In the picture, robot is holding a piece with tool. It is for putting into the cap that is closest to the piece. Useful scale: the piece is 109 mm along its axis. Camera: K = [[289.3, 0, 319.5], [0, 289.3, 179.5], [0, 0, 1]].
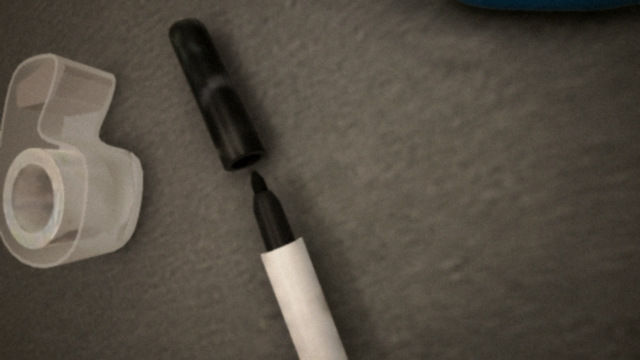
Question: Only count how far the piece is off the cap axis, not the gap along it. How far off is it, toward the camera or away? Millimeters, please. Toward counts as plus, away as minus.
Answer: +8.7 mm
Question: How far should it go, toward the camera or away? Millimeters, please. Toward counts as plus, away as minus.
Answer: -8.7 mm
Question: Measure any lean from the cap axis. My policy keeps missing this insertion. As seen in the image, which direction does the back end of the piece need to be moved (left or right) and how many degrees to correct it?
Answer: Right, 4 degrees
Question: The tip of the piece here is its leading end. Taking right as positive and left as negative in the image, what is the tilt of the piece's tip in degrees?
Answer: 4°
